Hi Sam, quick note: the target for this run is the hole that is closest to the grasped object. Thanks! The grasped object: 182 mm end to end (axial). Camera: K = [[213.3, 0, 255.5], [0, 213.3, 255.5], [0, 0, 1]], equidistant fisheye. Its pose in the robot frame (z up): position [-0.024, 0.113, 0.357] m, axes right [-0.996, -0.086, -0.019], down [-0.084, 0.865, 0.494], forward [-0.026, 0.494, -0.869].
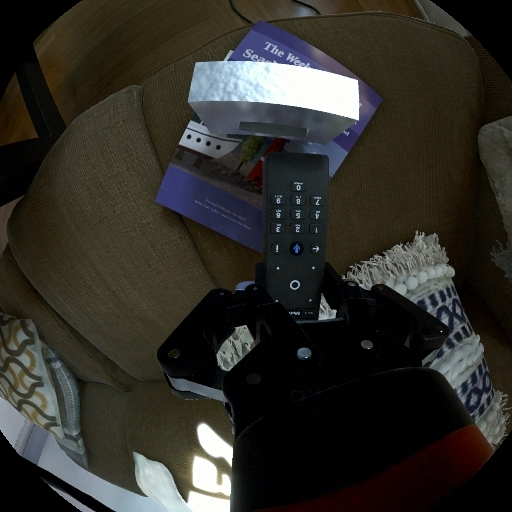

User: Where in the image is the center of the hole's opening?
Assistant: (273, 129)
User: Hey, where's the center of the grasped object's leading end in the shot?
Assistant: (295, 154)
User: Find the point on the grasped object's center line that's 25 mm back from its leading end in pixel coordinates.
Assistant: (295, 188)
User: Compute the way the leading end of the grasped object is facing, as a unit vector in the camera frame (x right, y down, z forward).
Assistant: [0.00, -0.97, -0.24]
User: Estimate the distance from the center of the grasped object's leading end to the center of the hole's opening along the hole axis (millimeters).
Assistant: 14.6
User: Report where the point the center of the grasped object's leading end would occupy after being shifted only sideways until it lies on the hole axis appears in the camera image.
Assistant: (272, 149)
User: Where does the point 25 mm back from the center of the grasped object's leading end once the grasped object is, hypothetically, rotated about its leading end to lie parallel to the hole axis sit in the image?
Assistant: (292, 188)
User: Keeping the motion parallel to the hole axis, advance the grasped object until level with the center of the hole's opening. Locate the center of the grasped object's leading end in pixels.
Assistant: (297, 136)
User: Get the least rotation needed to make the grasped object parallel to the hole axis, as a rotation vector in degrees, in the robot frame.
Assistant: [-1, 1, -5]
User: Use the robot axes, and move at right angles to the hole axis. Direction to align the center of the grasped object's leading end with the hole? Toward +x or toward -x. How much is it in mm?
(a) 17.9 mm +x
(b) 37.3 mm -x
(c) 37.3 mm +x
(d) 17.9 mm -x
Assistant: a
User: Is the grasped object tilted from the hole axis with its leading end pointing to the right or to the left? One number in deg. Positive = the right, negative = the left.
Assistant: -5
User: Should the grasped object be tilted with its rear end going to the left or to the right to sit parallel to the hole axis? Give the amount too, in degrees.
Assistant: 5 degrees left
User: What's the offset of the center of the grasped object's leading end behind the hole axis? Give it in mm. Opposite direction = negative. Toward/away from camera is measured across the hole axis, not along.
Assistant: 10.1
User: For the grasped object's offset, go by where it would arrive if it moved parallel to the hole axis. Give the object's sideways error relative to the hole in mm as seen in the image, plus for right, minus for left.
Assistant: +16.8 mm
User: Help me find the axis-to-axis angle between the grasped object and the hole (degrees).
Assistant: 5
